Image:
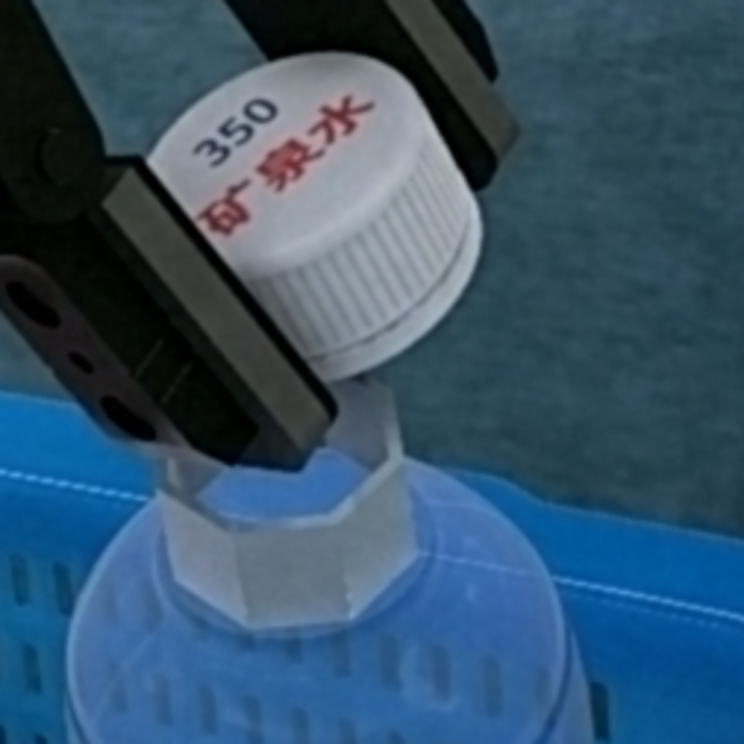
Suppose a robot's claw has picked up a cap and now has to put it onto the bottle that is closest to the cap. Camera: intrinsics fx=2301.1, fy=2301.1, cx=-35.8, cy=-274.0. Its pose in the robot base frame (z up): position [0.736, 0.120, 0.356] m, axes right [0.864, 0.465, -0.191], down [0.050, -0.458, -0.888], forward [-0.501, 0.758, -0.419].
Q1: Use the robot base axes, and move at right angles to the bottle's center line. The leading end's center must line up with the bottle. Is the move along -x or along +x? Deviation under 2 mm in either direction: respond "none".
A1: -x
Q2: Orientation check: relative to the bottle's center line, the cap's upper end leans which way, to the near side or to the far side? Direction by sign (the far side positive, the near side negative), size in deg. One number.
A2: -1
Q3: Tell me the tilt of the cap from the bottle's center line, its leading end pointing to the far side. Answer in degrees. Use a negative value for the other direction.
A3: 1
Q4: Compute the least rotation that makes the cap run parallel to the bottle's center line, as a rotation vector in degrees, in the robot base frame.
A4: [-9, 14, 0]
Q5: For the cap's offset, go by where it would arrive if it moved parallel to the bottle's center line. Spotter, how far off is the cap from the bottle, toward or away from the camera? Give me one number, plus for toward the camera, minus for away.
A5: -11.6 mm
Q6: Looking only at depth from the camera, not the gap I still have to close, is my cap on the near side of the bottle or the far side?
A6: It's on the far side.
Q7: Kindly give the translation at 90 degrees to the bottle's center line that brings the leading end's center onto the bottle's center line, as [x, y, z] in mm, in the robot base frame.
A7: [-2.8, -14.5, 0.0]
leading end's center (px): (335, 267)
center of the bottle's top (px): (275, 436)
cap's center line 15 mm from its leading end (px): (278, 166)
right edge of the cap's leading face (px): (479, 212)
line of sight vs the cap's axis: 51 deg
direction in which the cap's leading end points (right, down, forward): [0.46, 0.80, 0.40]
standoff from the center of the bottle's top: 11.4 mm
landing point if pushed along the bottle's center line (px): (348, 349)
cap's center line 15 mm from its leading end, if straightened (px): (317, 153)
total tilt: 16 deg
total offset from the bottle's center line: 14.8 mm
